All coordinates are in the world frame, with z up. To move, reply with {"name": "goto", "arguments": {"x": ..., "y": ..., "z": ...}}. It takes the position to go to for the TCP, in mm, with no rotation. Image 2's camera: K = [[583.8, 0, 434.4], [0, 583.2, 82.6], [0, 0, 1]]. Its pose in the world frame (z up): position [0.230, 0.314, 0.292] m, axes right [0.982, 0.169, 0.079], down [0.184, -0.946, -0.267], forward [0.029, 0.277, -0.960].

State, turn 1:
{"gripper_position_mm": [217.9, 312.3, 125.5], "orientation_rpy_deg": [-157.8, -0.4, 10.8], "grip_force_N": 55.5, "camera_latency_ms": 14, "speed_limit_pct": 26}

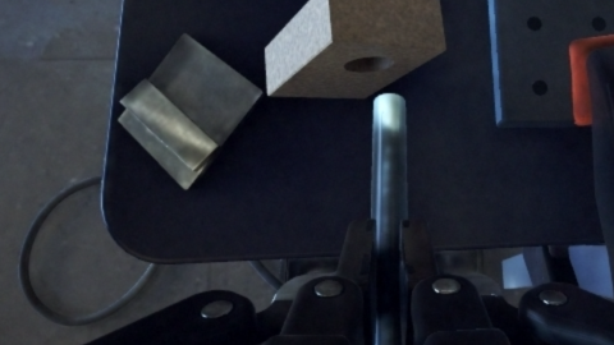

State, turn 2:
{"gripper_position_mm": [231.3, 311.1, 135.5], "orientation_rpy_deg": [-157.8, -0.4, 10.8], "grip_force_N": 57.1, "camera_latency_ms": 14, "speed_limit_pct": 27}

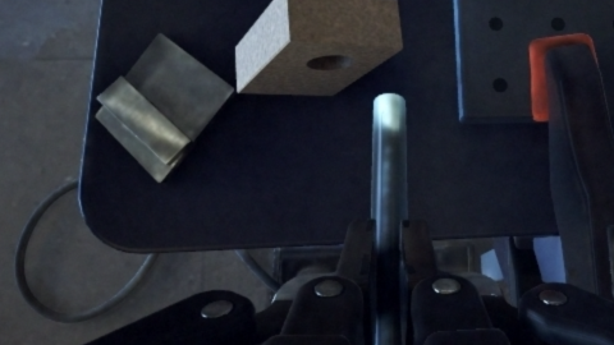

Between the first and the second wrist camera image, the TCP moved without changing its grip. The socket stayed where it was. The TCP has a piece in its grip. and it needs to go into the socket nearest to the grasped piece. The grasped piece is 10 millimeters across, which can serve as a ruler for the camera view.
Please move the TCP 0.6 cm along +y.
{"name": "goto", "arguments": {"x": 231.3, "y": 317.1, "z": 135.5}}

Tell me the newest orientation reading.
[-157.8, -0.4, 10.8]
